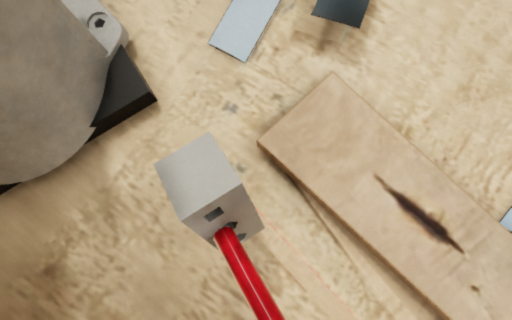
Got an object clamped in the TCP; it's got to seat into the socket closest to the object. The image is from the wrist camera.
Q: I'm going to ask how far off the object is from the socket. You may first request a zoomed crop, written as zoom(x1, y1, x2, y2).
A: zoom(190, 190, 300, 300)
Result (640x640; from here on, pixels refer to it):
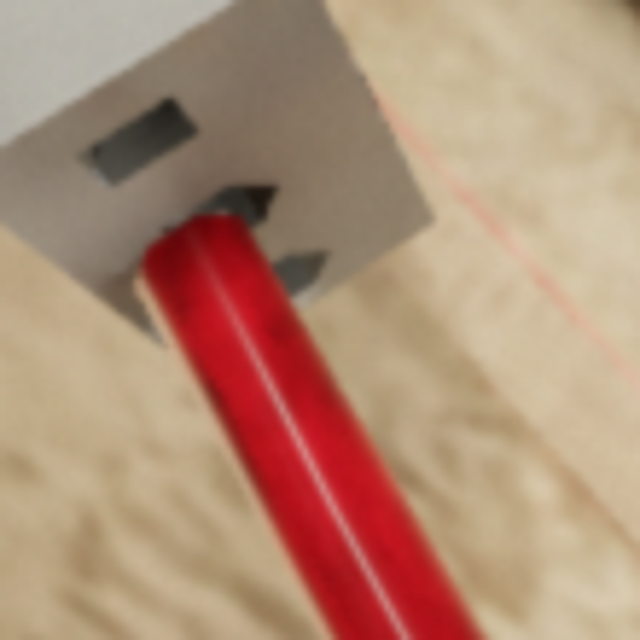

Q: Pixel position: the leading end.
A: (182, 240)

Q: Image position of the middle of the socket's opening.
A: (214, 225)

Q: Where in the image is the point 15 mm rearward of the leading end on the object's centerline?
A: (275, 408)

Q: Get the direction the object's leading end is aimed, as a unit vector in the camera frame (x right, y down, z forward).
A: [-0.51, -0.71, 0.48]

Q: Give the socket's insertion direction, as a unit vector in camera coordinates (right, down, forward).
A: [-0.50, -0.71, 0.49]

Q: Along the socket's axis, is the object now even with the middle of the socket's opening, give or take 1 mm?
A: yes

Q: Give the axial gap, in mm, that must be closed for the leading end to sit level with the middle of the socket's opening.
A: 0.4 mm

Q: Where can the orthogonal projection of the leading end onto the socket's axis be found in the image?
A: (216, 228)

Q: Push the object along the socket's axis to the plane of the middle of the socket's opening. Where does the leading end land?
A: (180, 236)

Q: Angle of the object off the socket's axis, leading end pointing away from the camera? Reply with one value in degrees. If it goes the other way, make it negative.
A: -1

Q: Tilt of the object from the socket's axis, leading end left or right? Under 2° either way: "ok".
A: ok

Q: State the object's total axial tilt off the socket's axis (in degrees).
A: 1
